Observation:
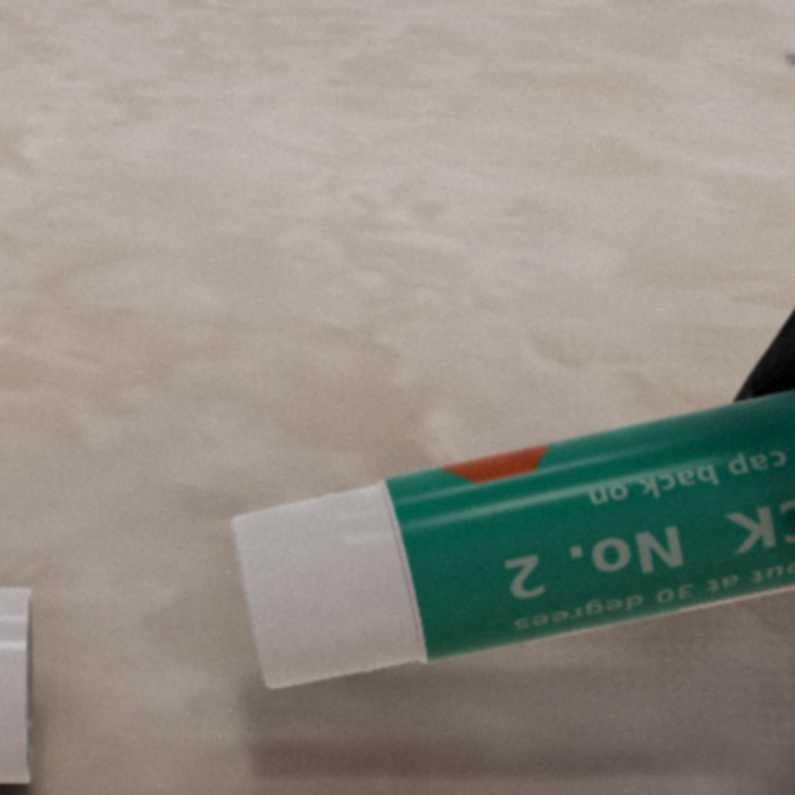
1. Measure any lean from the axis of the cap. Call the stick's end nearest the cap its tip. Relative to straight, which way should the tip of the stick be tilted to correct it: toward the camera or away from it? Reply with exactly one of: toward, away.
toward
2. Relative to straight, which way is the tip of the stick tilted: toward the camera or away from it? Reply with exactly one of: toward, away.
away
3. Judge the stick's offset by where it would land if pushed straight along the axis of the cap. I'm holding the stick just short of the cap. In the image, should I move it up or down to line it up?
down
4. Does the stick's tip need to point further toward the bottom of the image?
No
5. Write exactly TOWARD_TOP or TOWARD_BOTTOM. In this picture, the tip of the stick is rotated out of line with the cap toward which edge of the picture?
TOWARD_BOTTOM
